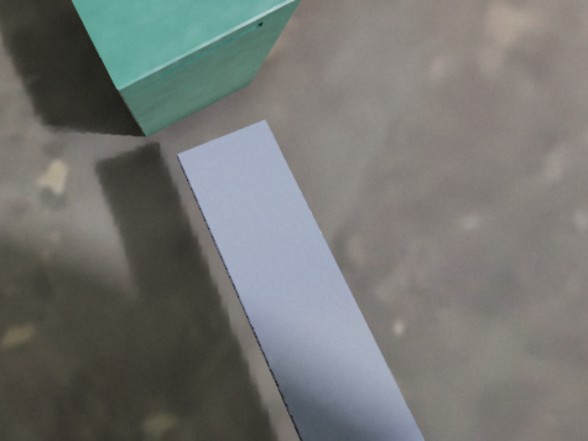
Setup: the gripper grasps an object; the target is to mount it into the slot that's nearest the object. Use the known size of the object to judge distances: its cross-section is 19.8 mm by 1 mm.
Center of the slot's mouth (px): (211, 50)
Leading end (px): (221, 137)
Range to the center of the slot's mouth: 10.0 cm
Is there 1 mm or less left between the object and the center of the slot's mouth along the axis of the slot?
No
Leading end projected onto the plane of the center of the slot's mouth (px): (186, 74)
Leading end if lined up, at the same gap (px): (249, 118)
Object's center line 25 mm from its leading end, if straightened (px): (286, 255)
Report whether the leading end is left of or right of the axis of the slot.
Left
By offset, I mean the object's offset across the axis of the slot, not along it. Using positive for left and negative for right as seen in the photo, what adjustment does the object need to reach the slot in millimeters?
-6.4 mm
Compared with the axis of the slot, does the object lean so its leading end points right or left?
Right
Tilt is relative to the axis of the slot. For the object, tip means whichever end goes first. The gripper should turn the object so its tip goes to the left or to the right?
So the tip goes to the left.
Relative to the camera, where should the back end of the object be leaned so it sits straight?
Away from the camera
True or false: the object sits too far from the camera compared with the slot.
True
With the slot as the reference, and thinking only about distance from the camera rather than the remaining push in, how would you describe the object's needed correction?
Closer to the camera
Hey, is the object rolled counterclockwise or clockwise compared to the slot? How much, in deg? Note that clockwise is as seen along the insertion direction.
13° clockwise
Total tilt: 5°
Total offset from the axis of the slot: 11.2 mm
